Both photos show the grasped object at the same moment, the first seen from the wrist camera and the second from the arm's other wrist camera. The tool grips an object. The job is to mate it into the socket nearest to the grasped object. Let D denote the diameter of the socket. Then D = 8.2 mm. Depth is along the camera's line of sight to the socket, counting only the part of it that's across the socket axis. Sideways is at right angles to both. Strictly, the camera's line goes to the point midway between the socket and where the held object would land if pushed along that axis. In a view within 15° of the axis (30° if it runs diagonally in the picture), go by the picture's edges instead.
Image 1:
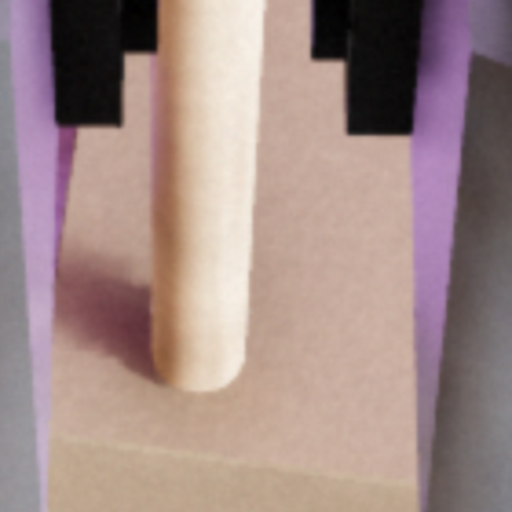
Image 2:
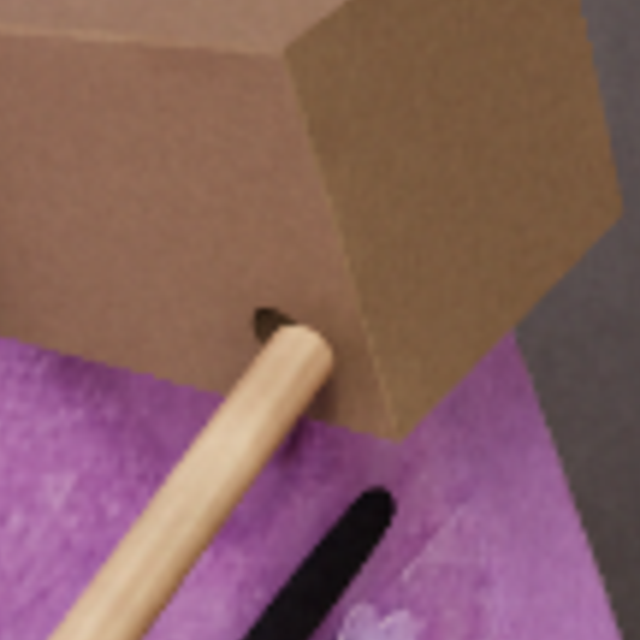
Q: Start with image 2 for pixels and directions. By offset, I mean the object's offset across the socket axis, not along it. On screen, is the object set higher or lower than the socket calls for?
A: lower
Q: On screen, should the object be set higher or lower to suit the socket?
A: higher
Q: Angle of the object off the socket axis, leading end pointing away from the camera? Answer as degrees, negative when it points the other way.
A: 5
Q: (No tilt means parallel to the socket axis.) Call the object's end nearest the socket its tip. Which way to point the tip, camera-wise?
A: Toward the camera.
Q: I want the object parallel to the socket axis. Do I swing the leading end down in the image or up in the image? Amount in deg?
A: Down, 9 degrees
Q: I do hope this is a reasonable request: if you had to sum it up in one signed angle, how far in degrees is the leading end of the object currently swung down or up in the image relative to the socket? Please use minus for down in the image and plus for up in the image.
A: +9°
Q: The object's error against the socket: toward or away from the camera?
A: Toward
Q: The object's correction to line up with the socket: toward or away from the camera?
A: Away
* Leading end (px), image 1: (198, 352)
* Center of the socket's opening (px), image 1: (200, 307)
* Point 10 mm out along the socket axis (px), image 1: (210, 240)
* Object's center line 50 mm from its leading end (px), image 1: (205, 73)
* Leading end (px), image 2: (306, 348)
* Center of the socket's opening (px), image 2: (280, 336)
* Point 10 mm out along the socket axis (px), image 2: (226, 386)
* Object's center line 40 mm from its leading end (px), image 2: (127, 596)
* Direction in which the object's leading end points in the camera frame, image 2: [0.50, -0.69, 0.52]
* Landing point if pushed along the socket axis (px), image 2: (312, 342)
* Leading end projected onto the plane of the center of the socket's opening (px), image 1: (197, 360)
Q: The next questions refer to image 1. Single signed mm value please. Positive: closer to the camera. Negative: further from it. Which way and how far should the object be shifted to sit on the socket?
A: -5
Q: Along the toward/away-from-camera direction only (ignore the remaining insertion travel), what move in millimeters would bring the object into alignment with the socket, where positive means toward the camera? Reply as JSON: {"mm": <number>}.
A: {"mm": -5}
